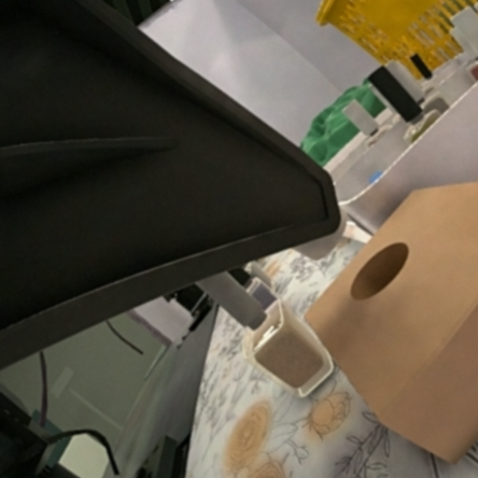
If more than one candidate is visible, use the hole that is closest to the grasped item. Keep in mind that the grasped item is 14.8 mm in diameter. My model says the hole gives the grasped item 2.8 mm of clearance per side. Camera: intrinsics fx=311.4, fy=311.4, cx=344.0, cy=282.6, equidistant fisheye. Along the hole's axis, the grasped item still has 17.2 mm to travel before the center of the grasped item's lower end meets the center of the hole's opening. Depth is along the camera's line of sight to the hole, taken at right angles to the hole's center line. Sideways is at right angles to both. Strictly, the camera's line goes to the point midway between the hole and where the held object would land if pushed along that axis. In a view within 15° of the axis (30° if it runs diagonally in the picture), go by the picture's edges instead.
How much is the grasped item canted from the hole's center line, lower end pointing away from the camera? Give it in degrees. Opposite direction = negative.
15
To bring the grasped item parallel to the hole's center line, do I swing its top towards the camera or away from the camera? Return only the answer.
away
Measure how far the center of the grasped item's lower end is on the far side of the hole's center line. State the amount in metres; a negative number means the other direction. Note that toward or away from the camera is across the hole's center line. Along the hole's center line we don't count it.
-0.0014
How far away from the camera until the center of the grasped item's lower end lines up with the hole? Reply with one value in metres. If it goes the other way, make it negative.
0.0014
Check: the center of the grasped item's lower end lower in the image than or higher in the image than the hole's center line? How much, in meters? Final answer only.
lower, 0.0026 m
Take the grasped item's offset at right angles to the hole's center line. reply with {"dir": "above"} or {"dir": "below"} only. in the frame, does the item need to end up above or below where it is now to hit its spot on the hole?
{"dir": "above"}
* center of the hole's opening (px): (378, 270)
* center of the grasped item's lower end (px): (327, 233)
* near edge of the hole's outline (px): (391, 282)
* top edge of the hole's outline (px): (405, 243)
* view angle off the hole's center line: 66 degrees
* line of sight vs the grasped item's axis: 63 degrees
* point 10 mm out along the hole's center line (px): (353, 244)
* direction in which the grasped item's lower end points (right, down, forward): [0.73, 0.39, 0.56]
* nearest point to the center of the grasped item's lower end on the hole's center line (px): (333, 225)
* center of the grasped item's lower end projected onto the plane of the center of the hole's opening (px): (372, 278)
